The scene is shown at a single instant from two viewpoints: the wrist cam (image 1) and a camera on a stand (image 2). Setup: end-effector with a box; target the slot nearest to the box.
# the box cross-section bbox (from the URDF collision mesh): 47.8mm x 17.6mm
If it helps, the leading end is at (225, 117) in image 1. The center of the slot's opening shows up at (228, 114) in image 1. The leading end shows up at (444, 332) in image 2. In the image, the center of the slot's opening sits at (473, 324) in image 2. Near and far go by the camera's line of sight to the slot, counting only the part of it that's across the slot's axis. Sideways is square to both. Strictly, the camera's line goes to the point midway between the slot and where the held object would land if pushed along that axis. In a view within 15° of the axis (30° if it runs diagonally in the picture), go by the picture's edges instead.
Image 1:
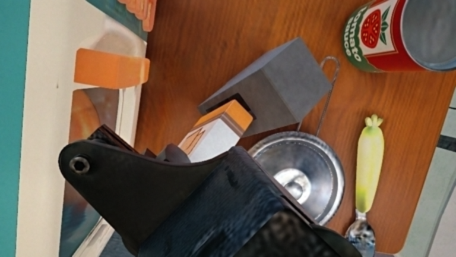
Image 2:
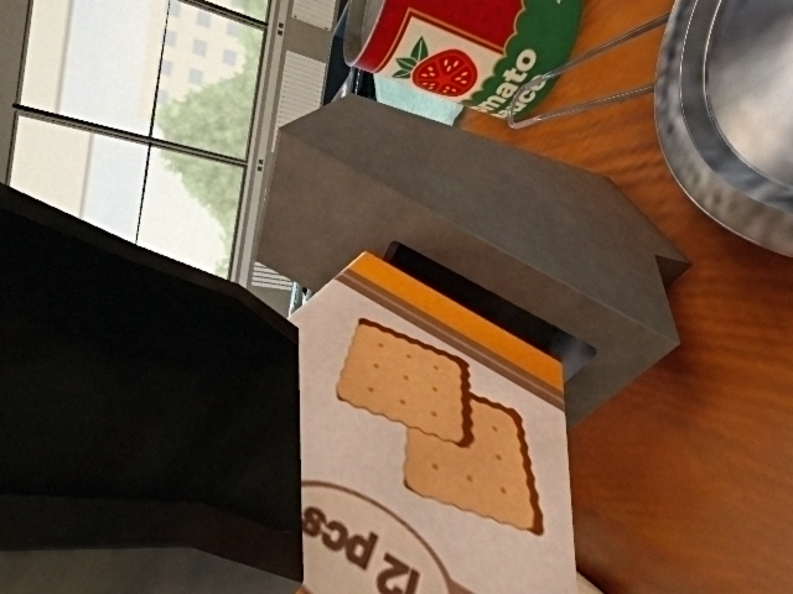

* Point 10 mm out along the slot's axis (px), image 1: (219, 122)
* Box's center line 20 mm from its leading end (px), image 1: (209, 138)
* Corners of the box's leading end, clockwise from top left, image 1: (201, 116), (235, 97), (254, 117), (218, 132)
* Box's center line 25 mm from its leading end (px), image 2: (415, 402)
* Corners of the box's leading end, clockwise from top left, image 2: (366, 247), (564, 360), (517, 413), (338, 308)
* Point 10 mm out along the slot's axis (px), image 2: (464, 353)
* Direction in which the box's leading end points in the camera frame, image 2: [0.30, -0.41, 0.86]
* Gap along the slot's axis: 6.5 mm
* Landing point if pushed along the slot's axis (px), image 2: (450, 315)
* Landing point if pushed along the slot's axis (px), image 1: (231, 111)

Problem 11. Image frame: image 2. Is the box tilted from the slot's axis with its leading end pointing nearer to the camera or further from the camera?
Further

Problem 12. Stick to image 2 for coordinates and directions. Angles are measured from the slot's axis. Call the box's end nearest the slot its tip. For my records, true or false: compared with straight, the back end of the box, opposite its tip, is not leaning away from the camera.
True

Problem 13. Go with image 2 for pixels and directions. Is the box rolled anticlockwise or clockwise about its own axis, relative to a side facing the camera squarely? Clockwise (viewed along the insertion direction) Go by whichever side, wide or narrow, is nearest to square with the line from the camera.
Clockwise

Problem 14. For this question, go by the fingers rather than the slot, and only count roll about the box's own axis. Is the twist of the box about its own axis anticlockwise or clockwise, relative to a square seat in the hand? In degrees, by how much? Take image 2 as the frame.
0 degrees
